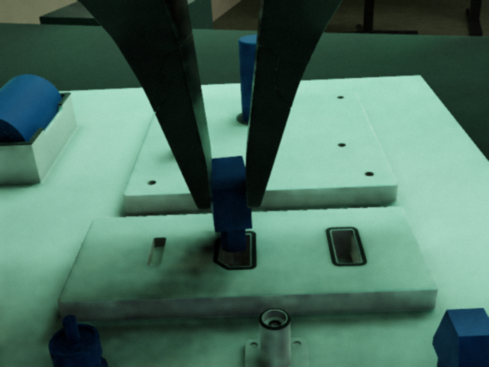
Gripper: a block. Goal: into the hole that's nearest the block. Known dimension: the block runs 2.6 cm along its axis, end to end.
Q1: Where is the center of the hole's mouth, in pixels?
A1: (235, 249)
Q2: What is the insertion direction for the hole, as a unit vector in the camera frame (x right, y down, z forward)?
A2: [0.05, 0.88, 0.47]
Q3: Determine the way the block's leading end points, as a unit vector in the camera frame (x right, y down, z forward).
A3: [0.04, 0.87, 0.50]
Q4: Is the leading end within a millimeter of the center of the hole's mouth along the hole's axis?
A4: Yes
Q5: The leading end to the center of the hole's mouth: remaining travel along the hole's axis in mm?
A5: 0.8 mm
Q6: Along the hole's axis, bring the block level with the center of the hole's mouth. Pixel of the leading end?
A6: (232, 239)
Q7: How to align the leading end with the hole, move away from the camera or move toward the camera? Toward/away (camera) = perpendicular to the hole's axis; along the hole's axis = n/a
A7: Toward
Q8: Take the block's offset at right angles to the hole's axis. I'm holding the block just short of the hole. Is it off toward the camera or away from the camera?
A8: It's off away from the camera.
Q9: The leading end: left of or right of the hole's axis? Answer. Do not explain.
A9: Left
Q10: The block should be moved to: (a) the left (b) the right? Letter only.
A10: b
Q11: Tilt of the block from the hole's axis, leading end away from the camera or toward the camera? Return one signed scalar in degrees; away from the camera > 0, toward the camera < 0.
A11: 2
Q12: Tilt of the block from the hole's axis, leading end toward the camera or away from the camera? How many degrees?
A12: Away, 2°
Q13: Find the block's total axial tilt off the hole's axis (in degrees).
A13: 2°
